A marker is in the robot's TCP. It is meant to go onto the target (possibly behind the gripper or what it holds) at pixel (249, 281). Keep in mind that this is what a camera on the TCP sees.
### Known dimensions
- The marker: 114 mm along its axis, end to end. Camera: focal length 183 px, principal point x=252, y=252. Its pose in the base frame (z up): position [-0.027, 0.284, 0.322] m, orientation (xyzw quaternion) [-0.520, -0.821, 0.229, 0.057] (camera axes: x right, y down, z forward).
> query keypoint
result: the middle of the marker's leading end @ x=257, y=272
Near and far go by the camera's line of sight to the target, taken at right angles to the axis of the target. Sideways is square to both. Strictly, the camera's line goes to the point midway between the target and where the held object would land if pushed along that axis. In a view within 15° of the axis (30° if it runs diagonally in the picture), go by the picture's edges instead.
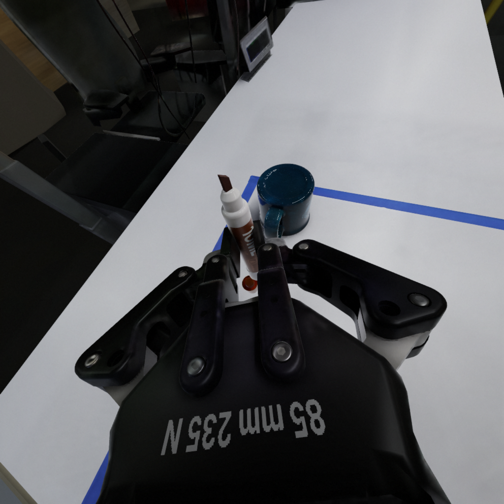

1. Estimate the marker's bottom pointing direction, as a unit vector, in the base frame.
[0.09, 0.09, -0.99]
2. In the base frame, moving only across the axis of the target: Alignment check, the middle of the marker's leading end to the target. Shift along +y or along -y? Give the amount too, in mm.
-y, 10.5 mm
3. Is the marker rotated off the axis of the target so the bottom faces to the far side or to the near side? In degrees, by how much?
near side, 7.5°
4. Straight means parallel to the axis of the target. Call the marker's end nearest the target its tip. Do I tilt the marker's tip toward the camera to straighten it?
No.
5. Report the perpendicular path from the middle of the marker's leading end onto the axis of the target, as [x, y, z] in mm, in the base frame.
[7.5, -10.5, 0.0]
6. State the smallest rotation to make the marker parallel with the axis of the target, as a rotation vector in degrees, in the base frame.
[-5, 5, 0]
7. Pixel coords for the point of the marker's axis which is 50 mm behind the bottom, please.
x=247, y=244
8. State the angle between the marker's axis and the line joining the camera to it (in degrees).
28.2°
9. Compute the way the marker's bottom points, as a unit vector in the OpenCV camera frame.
[0.19, 0.54, 0.82]
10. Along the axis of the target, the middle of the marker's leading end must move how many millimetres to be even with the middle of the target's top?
Hard to tell at this size: roughly 11 to 33 mm. A closer look would settle it.
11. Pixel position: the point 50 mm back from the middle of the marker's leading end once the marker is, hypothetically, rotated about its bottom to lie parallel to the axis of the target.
x=250, y=251
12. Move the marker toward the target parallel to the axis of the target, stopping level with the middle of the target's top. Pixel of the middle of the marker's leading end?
x=260, y=279
